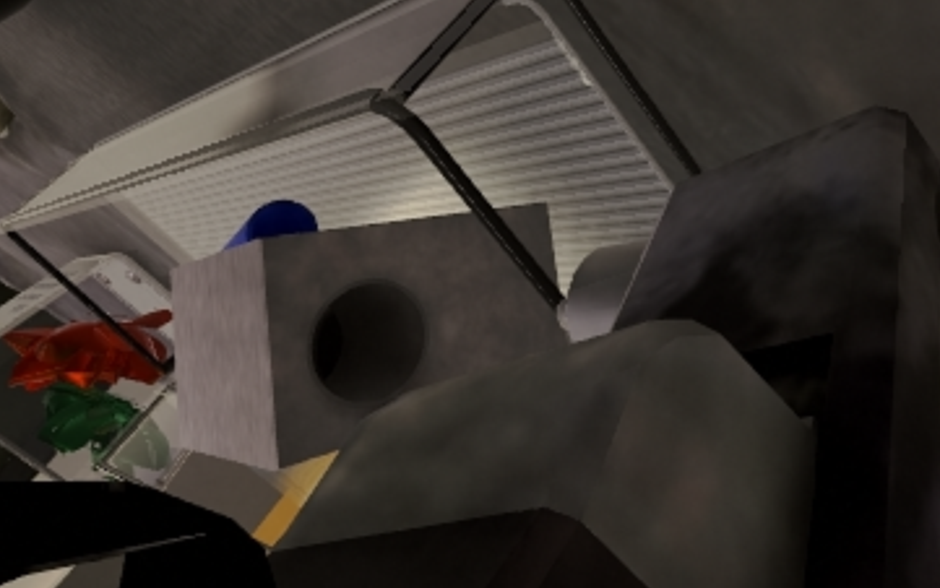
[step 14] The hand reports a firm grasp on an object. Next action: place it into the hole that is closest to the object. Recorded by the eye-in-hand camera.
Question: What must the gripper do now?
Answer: Swing the object's rear end 3° nearer to the camera, pivoting on its leading end. Move the object 2 mm toward the bottom of the picture. Then guide it straight in.
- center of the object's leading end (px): (562,313)
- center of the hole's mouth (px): (370,341)
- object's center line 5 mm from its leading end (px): (594,311)
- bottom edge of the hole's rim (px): (368,402)
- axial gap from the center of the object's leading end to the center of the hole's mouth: 50 mm
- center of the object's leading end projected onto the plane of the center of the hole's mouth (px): (366,330)
